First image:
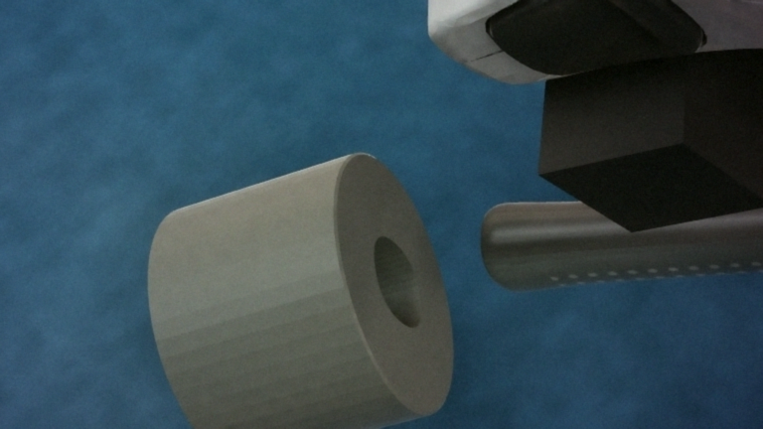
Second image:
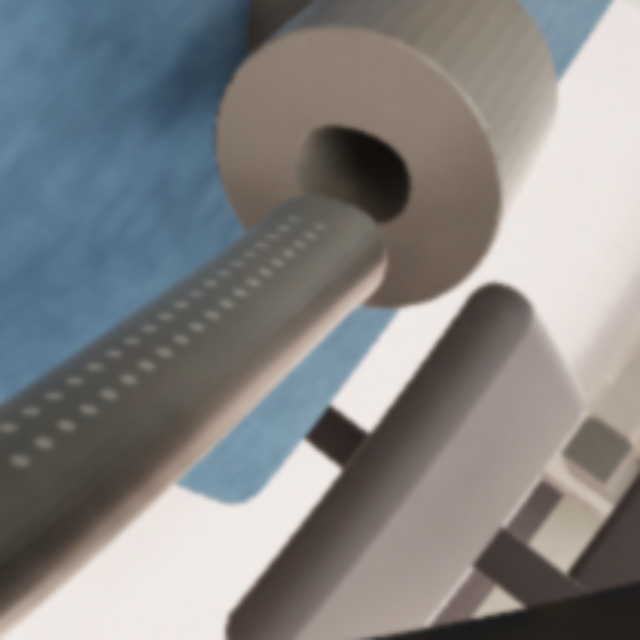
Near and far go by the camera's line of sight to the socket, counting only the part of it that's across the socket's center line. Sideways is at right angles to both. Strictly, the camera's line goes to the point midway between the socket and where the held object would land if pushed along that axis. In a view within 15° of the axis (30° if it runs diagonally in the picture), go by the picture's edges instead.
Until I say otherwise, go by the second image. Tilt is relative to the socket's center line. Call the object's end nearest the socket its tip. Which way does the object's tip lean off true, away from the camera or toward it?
Away
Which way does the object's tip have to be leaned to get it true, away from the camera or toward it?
Toward
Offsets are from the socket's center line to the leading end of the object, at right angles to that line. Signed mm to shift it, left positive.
5.2 mm
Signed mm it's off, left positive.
-5.2 mm
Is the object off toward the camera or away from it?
toward
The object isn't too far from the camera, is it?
No, it isn't.
